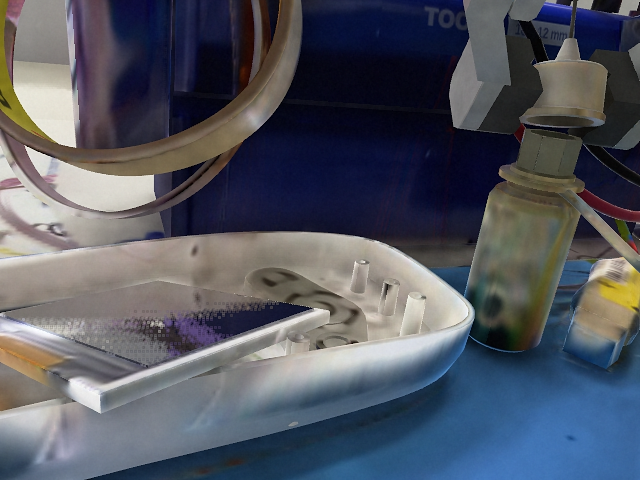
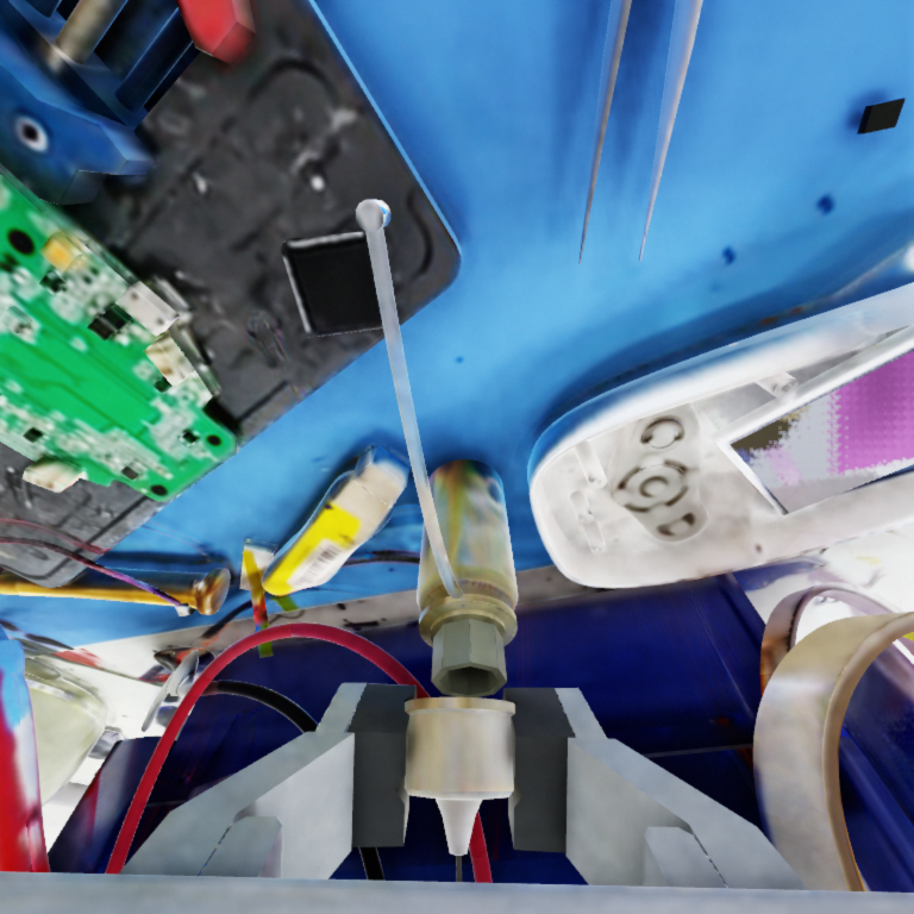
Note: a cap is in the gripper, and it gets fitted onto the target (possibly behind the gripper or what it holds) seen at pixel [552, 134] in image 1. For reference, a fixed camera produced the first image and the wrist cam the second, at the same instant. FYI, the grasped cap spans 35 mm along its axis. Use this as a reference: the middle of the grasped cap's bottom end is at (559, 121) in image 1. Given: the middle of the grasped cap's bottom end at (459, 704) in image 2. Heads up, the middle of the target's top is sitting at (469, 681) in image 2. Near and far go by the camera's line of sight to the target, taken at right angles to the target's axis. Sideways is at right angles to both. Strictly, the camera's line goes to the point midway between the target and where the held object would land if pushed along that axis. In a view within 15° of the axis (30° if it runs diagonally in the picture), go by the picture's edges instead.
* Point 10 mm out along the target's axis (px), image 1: (564, 91)
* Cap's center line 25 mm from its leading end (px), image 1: (574, 14)
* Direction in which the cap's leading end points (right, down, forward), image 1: [-0.10, 0.99, 0.09]
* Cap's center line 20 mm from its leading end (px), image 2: (458, 860)
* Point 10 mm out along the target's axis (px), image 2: (470, 745)
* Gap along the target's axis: 3.0 mm
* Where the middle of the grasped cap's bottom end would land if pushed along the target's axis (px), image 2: (459, 686)
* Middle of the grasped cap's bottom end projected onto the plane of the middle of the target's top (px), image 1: (555, 133)

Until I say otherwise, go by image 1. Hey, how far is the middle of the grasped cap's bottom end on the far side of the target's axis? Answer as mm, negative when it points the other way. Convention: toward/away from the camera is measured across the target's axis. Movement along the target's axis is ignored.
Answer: +2.6

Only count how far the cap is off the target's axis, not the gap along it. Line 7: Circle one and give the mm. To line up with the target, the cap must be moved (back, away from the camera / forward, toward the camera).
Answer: Forward, toward the camera, 2.6 mm

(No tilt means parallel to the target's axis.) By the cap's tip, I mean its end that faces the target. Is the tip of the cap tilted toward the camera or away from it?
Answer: toward

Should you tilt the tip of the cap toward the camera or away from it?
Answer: away

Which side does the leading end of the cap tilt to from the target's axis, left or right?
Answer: Right

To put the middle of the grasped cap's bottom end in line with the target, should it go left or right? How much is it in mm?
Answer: Left, 0.5 mm
